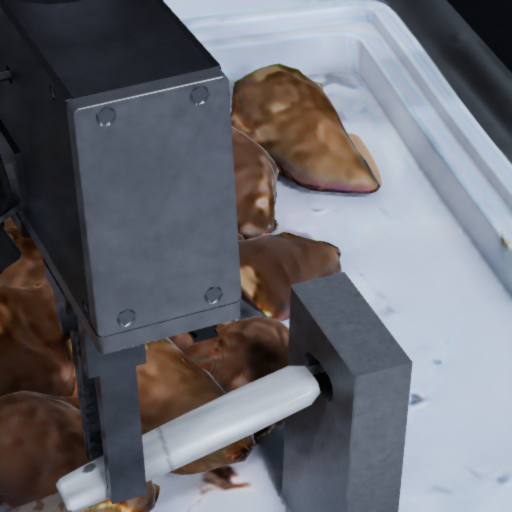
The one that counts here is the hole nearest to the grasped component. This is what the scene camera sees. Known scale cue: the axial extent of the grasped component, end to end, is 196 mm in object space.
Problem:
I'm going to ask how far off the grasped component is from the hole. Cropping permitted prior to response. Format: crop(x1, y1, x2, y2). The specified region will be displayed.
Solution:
crop(130, 232, 410, 512)
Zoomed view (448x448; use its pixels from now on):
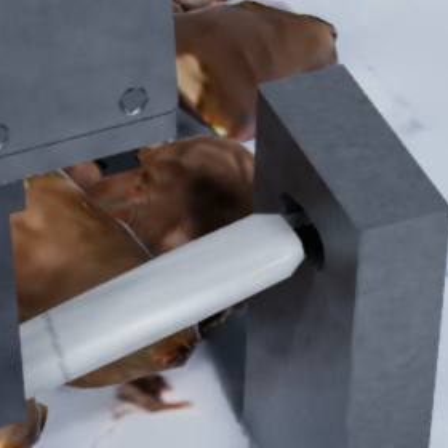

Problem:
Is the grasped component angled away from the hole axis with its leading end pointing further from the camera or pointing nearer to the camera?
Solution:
nearer

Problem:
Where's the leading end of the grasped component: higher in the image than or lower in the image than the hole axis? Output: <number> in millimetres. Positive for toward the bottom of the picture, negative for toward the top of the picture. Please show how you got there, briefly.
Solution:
Leading end at (295, 233), hole at (302, 232)
Gap along the axis ≈ 1.6 mm
Pushed straight in, it lands at (302, 231)
Its miss has a component of 0.3 px toward the top of the picture
Scale that way ≈ 4.56 px/mm
Offset = 0.3 / 4.56 = 0.1 mm
Answer: -0.1

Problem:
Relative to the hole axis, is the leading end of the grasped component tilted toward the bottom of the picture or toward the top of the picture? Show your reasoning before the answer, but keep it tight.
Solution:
Leading end at (295, 233)
50 mm back along its center line: (89, 330)
If it were straight, that would be at (82, 288)
The difference has a component of 42.4 px toward the bottom of the picture
At about 4.65 px/mm, that's 42.4 / 4.65 = 9.1 mm
Its tail end leans asin(9.1 / 50) = 10° that way, so its leading end points toward the top of the picture
Answer: up

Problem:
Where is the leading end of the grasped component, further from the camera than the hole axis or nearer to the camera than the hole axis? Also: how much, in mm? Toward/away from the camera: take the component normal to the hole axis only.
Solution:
nearer, 0.1 mm
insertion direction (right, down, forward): [0.92, -0.21, 0.32]
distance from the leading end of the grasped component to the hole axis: 0.1 mm
